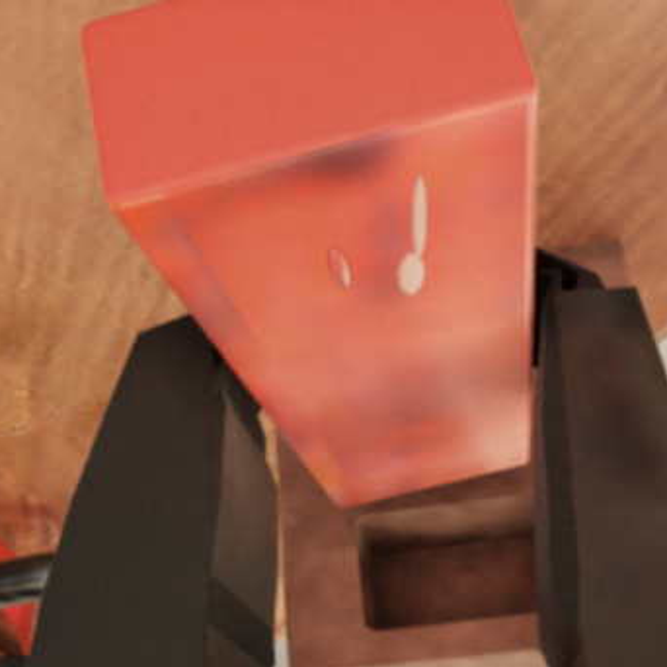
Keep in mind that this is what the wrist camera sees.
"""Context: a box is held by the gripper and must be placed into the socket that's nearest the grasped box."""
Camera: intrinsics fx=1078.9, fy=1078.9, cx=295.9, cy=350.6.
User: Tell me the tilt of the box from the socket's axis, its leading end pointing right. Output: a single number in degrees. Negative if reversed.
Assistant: -0.1
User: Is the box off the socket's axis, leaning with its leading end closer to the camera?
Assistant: No
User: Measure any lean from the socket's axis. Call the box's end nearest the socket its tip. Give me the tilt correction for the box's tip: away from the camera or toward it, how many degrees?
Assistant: Toward the camera, 11.4°
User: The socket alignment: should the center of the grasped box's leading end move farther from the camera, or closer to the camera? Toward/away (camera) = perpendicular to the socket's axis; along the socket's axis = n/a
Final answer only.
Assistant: Closer
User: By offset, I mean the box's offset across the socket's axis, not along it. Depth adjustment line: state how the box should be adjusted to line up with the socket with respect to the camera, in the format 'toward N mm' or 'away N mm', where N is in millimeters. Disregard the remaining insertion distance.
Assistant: toward 15.2 mm
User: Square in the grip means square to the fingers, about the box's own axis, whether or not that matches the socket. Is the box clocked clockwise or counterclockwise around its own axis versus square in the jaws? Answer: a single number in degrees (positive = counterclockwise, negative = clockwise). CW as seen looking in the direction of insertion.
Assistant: 8.7
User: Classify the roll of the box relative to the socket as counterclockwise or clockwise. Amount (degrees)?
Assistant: Counterclockwise, 6.1 degrees
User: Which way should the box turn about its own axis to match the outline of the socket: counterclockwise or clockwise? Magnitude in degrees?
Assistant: Clockwise, 6.1 degrees
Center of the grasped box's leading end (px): (421, 439)
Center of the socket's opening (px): (467, 559)
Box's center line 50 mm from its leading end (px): (392, 309)
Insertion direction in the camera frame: [0.19, 0.51, 0.84]
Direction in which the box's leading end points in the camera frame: [0.16, 0.33, 0.93]
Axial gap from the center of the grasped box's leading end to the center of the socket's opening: 0.91 cm
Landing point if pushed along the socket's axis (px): (426, 466)
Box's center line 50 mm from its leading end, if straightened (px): (376, 225)
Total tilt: 11.4 degrees
